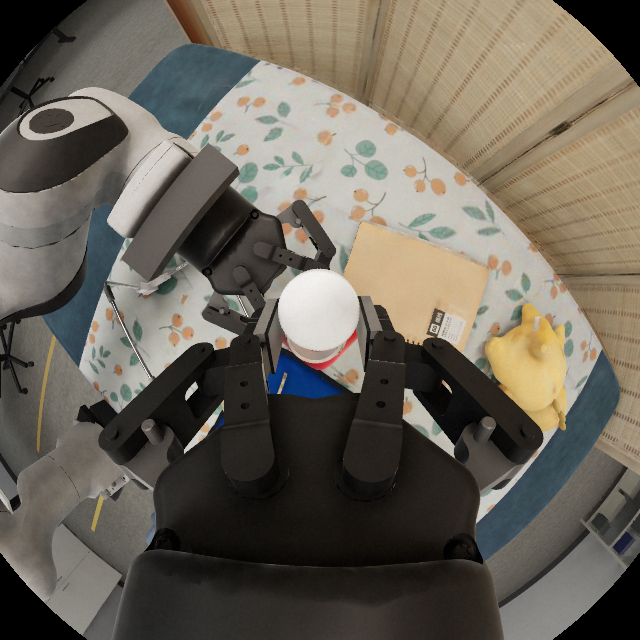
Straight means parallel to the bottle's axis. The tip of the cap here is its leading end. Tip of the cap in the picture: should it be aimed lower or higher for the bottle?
lower
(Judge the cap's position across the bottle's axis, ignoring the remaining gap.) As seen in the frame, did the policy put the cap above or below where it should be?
Above
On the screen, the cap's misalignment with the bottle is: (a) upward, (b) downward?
(a) upward
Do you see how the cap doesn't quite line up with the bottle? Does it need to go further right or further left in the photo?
It needs to go further left.
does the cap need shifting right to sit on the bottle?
no
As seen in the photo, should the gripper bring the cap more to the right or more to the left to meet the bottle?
It should bring it more to the left.
